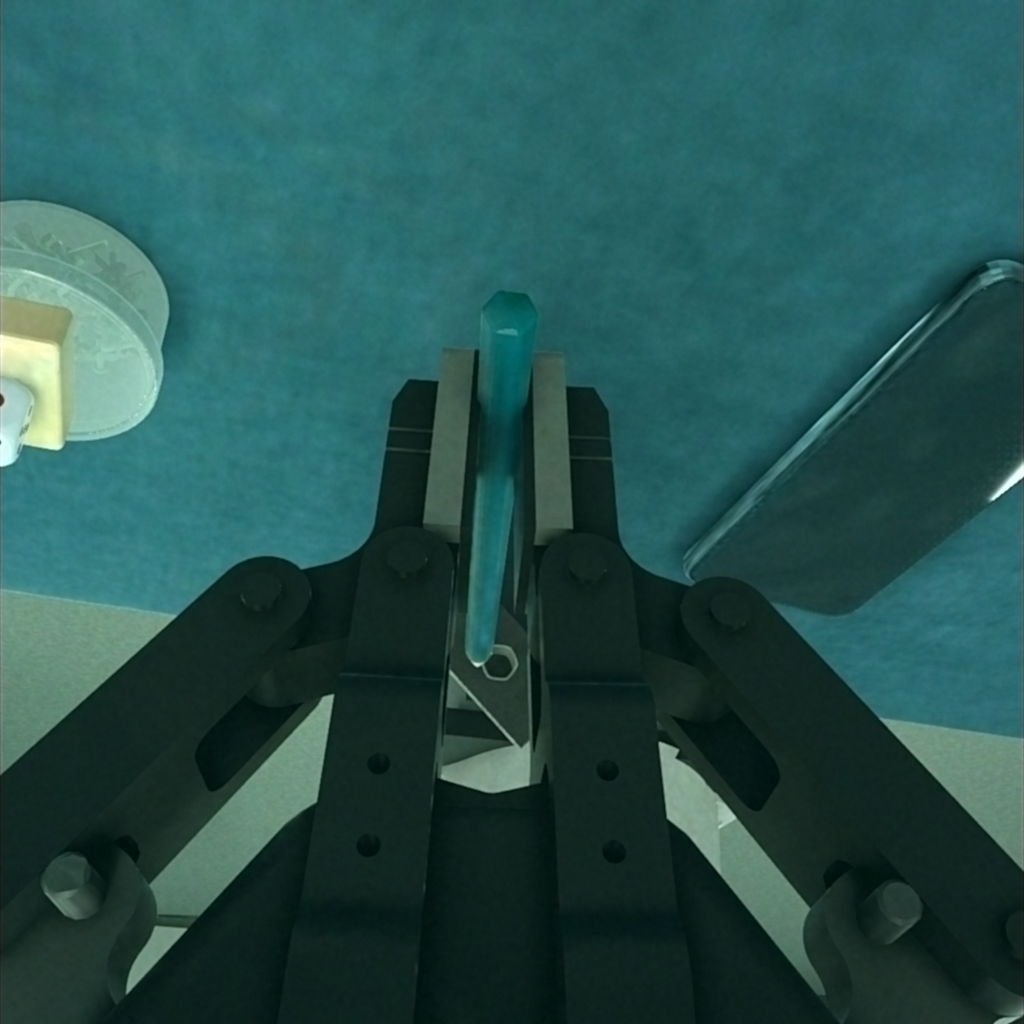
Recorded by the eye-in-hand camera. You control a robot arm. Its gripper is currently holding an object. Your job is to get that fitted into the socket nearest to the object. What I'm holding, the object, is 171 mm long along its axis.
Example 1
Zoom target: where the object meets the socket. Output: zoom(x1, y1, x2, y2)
zoom(430, 610, 560, 740)
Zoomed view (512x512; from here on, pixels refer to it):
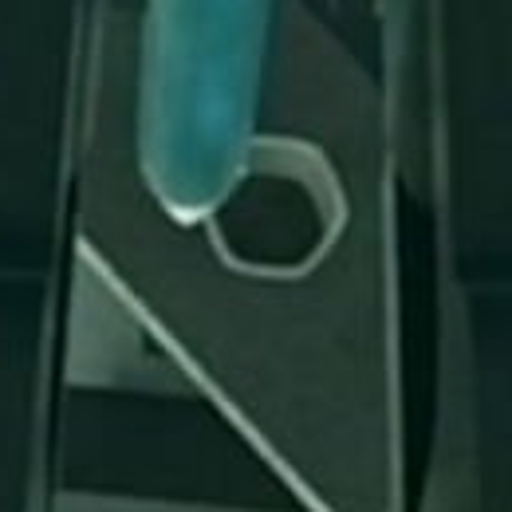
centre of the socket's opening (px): (272, 206)
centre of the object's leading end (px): (186, 221)
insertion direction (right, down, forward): [-0.03, 0.22, 0.98]
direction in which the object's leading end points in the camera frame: [-0.06, 0.41, 0.91]
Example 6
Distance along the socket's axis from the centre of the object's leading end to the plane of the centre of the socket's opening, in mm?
Hard to tell from nearly end-on: about 0 to 15 mm. A side view would settle it.
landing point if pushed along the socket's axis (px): (186, 224)
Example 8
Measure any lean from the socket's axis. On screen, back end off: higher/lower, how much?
Higher, 11°
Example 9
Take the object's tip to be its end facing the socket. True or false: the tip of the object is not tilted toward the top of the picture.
True
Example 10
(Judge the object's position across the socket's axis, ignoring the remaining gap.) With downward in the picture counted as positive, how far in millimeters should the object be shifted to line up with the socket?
-1 mm
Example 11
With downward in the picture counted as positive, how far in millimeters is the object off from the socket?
+1 mm
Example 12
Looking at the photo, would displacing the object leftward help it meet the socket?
No
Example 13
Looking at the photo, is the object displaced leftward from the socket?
Yes
